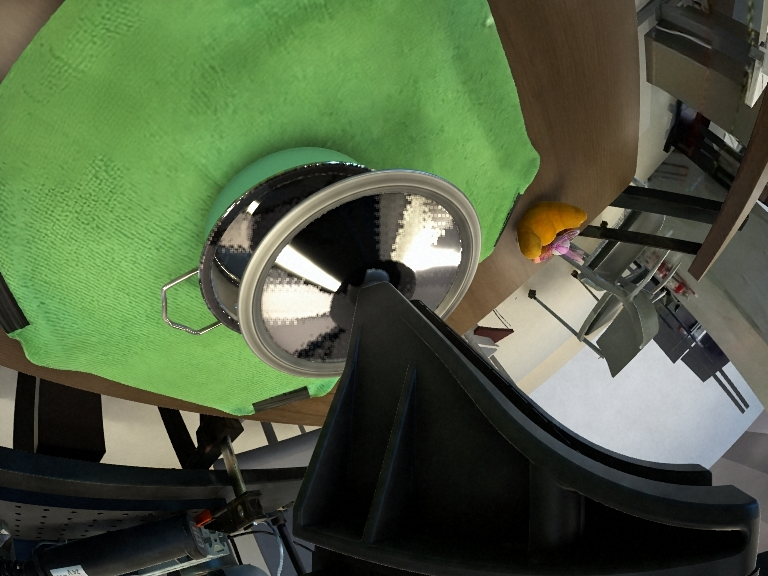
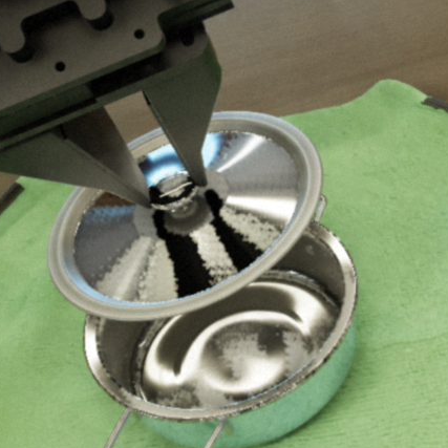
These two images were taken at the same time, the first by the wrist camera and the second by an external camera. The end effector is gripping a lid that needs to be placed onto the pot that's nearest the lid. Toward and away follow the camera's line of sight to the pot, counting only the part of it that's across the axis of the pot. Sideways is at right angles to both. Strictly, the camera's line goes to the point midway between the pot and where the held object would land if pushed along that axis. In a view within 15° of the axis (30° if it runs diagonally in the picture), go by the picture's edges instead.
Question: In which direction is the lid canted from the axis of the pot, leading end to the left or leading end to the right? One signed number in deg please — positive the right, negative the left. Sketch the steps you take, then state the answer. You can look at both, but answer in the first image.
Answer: Leading end at (369, 290)
10 mm back along its center line: (380, 308)
If it were straight, that would be at (381, 309)
The difference has a component of 0.2 px to the left
At about 2.8 px/mm, that's 0.2 / 2.8 = 0.1 mm
Its tail end leans asin(0.1 / 10) = 1° that way, so its leading end points to the right
So: 1
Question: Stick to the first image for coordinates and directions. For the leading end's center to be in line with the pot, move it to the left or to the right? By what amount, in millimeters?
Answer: Left, 14.9 mm
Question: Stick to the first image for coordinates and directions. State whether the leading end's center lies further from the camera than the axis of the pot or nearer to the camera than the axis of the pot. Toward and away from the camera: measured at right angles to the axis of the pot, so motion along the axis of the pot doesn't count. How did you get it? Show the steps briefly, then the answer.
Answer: The first image: leading end at (369, 290), pot at (313, 267)
The second image: leading end at (185, 212), pot at (219, 303)
Let g be the gap along the axis, d the offset away from the first image's camera, and s the offset to the right in the first image
s ≈ 14.9 mm
In the first image it looks 17.1 mm out along the axis: 0.73 g + 0.68 d - 0.04 s = 17.1
In the second image it looks 32.6 mm out along the axis: 0.71 g - 0.36 d + 0.6 s = 32.6
Solving: g = 30.1 mm, d = -6.3 mm
So: Nearer
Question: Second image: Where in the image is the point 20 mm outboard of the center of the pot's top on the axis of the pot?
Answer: (201, 264)
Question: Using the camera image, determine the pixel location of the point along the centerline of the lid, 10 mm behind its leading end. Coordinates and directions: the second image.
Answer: (173, 190)
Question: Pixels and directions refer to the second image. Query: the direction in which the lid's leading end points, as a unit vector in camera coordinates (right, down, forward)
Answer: [0.22, 0.58, 0.78]
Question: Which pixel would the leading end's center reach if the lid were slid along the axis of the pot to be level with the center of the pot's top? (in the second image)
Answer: (212, 272)
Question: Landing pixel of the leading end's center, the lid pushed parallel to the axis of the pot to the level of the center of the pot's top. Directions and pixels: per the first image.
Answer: (339, 241)
